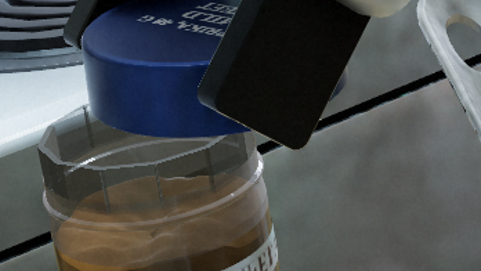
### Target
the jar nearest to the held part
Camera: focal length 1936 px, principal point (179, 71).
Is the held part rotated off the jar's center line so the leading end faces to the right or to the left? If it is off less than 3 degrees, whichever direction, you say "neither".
neither
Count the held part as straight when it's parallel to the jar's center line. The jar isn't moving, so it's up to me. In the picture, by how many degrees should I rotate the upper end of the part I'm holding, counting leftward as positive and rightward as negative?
2°
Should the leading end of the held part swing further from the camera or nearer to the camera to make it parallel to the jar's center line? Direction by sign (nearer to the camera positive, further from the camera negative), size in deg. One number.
0
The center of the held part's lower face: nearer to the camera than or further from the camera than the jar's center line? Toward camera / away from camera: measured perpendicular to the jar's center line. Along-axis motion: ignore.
nearer
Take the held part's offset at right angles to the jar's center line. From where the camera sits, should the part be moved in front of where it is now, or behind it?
behind
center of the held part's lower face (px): (218, 87)
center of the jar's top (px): (142, 125)
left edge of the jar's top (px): (38, 143)
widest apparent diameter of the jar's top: 212 px
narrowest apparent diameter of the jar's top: 76 px
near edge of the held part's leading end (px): (229, 135)
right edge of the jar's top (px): (247, 106)
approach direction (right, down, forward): [0.16, 0.93, 0.34]
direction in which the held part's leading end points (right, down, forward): [0.12, 0.93, 0.34]
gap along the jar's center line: 12.6 mm
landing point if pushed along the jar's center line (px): (228, 149)
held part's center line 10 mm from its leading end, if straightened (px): (209, 37)
